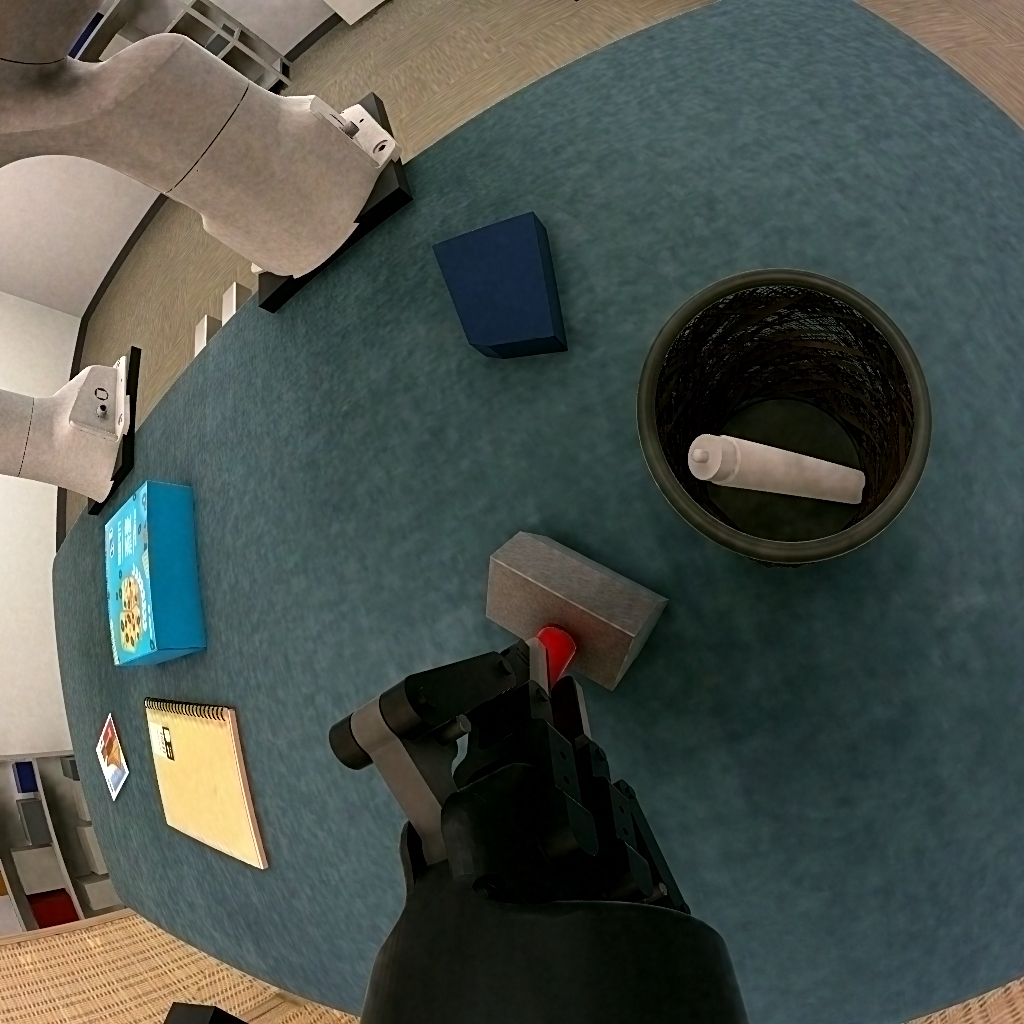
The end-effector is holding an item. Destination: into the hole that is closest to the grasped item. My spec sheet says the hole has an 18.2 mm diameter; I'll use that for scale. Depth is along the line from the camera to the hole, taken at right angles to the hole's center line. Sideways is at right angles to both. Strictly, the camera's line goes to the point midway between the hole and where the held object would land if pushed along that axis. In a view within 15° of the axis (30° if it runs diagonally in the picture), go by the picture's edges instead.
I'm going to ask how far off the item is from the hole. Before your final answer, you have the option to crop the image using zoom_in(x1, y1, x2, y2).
zoom_in(490, 580, 590, 680)
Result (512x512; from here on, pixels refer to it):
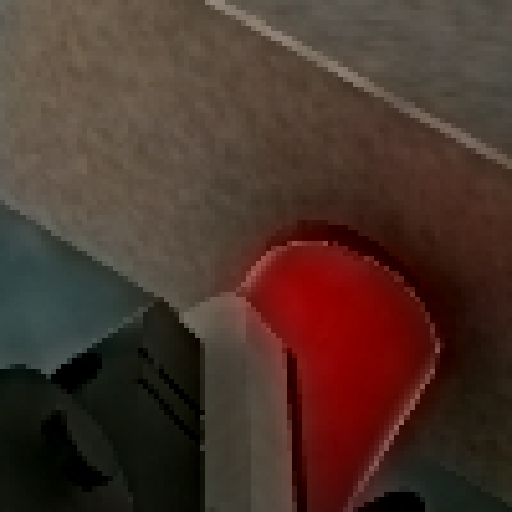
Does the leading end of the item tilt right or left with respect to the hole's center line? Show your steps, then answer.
Leading end at [349, 311]
10 mm back along its center line: [296, 391]
If it were straight, that would be at [285, 385]
The difference has a component of 12.6 px right
At about 12.02 px/mm, that's 12.6 / 12.02 = 1.0 mm
Its tail end leans asin(1.0 / 10) = 6° that way, so its leading end points left
=> Left
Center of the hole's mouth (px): [351, 305]
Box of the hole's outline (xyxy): [262, 220, 442, 386]
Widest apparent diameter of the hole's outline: 211 px
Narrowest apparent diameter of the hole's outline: 125 px
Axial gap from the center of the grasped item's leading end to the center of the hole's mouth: 2.0 mm
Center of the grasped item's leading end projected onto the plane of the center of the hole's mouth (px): [361, 297]
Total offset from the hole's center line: 1.8 mm
